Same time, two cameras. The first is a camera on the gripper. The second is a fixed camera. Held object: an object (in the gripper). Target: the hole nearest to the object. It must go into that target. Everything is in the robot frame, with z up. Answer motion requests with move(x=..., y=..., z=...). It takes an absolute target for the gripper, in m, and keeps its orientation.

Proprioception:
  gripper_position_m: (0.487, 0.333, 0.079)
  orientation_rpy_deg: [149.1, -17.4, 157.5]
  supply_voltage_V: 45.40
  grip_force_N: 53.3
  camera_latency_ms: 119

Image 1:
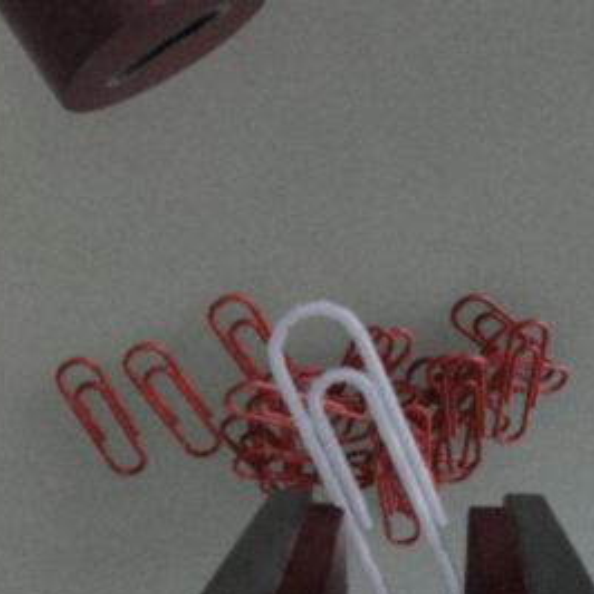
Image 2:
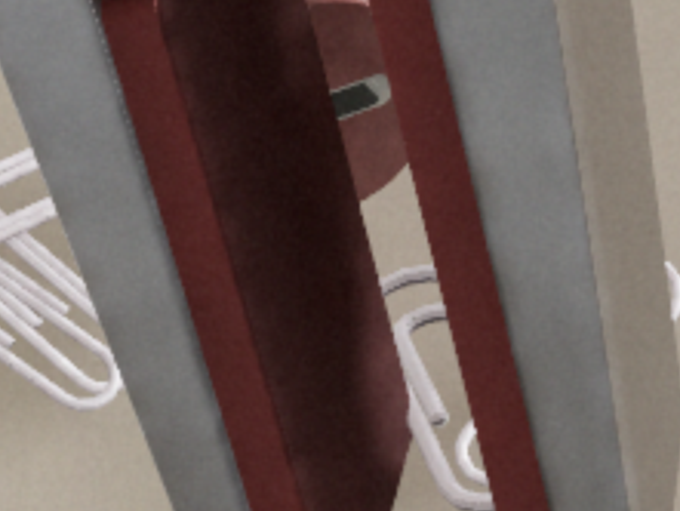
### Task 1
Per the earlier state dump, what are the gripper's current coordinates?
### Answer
(0.487, 0.333, 0.079)
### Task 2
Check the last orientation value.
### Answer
[149.1, -17.4, 157.5]
